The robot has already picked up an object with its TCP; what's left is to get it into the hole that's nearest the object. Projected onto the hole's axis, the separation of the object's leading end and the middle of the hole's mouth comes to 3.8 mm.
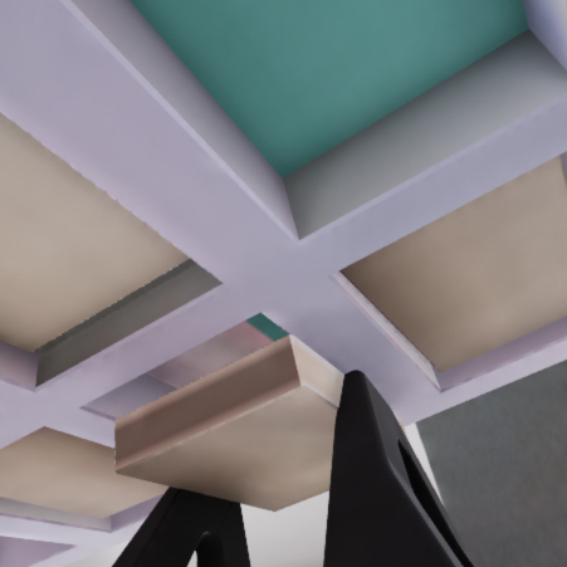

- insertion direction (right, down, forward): [-0.21, -0.78, 0.58]
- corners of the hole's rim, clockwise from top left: [80, 407], [260, 312], [390, 411], [254, 470]
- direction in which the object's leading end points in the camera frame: [-0.22, -0.80, 0.56]
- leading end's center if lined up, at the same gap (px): [259, 426]

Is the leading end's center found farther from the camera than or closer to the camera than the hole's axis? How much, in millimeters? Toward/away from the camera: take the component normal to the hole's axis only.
closer, 2.3 mm

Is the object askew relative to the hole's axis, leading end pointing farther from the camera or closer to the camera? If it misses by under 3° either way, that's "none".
none
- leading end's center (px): [276, 418]
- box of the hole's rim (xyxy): [80, 312, 390, 470]
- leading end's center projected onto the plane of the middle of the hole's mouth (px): [273, 401]

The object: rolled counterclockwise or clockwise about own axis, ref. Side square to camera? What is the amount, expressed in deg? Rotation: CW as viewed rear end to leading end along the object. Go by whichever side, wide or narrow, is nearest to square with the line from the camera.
counterclockwise, 27°

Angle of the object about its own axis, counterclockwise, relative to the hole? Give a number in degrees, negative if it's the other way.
-1

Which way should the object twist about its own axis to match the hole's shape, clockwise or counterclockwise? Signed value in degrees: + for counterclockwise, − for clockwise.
1
